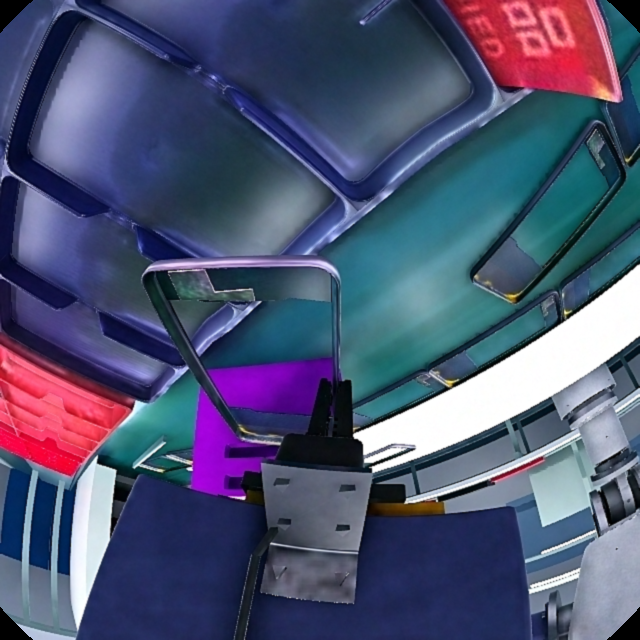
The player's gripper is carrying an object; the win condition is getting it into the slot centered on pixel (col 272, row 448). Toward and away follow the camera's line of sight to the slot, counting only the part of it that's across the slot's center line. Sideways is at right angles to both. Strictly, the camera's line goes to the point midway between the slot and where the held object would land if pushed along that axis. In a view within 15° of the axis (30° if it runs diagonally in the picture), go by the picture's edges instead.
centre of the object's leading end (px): (287, 442)
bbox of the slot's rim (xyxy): [224, 437, 322, 458]
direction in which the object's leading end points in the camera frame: [0.04, 0.69, 0.72]
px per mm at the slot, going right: 1.2
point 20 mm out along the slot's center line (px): (266, 441)
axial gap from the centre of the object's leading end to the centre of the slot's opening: 8.8 mm
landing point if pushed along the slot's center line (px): (289, 445)
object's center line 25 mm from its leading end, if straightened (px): (282, 431)

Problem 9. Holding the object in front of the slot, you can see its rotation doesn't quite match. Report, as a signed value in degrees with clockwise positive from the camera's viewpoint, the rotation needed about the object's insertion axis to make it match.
-10 degrees

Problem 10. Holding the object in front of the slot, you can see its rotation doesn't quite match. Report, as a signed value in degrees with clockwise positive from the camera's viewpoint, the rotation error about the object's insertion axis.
+10 degrees

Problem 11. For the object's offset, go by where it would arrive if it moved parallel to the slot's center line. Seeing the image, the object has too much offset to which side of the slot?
The right

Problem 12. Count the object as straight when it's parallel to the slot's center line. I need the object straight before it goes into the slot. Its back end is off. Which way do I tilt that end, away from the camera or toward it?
Toward the camera.

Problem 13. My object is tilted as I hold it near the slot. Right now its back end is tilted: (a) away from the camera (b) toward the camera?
a

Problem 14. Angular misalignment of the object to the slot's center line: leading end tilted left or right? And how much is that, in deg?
2° left

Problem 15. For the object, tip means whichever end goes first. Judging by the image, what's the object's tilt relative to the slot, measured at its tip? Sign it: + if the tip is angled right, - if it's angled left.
-2°
